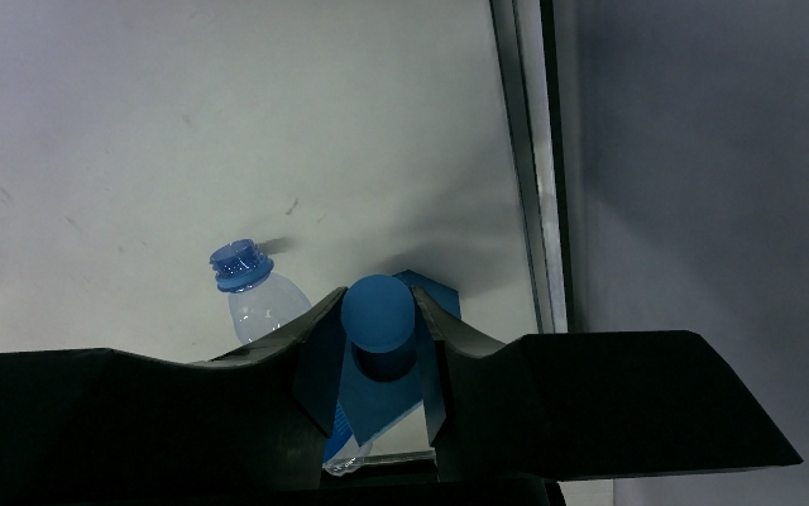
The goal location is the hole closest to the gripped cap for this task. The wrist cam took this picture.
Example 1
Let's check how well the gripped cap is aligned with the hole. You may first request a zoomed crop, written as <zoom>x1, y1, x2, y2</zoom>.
<zoom>300, 250, 490, 440</zoom>
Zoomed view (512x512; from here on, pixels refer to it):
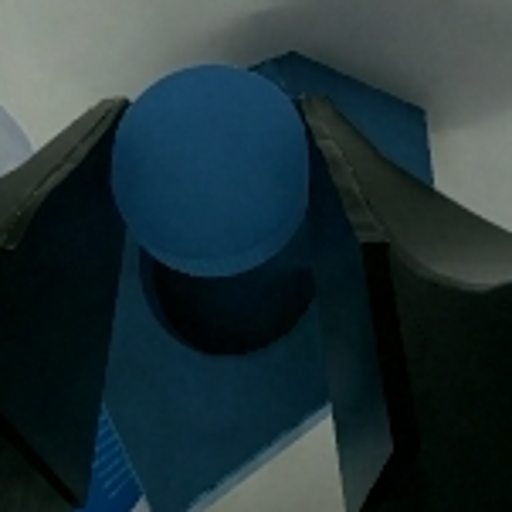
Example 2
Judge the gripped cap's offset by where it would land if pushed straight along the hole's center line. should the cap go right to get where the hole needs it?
no
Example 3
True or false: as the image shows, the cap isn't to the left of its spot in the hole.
True
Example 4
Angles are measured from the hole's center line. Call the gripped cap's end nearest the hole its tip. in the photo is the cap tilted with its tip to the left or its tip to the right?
left
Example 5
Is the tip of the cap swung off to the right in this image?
No.
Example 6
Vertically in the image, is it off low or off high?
High
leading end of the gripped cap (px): (216, 177)
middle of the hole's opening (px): (229, 251)
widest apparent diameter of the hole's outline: 201 px
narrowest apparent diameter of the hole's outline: 182 px
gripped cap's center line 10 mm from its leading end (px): (210, 158)
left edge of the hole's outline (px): (139, 254)
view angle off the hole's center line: 18°
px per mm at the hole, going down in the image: 5.5
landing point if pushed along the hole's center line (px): (248, 205)
